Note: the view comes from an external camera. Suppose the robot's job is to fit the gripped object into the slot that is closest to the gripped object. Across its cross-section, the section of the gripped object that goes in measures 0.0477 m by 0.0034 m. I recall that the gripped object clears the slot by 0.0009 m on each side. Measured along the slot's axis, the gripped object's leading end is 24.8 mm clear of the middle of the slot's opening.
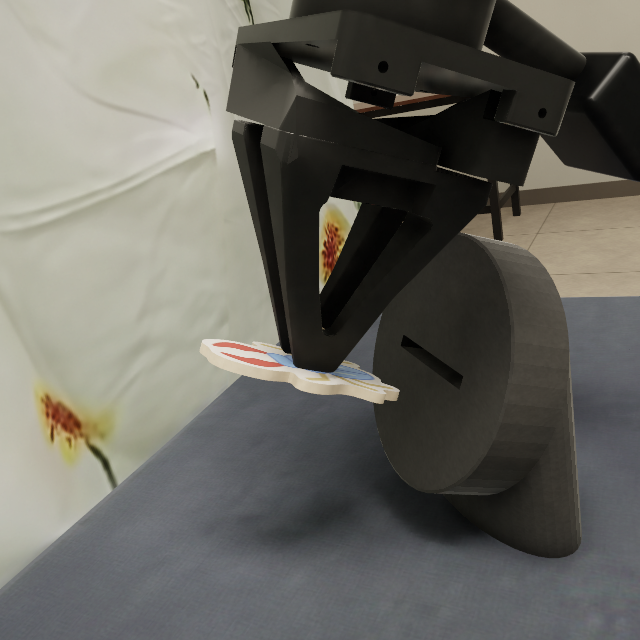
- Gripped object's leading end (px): (375,380)
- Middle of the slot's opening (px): (428,359)
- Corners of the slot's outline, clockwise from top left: (403,334), (463,376), (459,389), (400,345)
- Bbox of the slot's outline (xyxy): [400, 334, 463, 389]
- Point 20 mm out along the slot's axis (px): (383,353)
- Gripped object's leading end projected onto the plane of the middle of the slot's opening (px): (433,387)
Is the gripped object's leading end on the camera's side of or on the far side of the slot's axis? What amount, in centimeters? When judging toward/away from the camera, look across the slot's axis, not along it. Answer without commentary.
0.57 cm to the camera's side
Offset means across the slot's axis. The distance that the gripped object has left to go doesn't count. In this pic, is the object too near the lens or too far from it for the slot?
Too near
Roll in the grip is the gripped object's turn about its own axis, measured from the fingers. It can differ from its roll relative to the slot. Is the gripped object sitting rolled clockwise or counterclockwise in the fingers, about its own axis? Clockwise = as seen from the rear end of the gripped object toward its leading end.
Counterclockwise
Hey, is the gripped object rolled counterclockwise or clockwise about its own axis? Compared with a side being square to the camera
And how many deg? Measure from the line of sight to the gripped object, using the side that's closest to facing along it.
13° clockwise
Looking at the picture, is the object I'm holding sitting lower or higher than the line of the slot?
lower
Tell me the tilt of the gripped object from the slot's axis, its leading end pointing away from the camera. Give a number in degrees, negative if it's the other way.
9
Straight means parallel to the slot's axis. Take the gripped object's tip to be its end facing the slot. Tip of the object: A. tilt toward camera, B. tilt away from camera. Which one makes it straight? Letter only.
A
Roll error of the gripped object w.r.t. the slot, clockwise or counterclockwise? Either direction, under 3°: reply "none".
Counterclockwise
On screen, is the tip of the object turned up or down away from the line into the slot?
down
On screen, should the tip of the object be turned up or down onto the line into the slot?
up
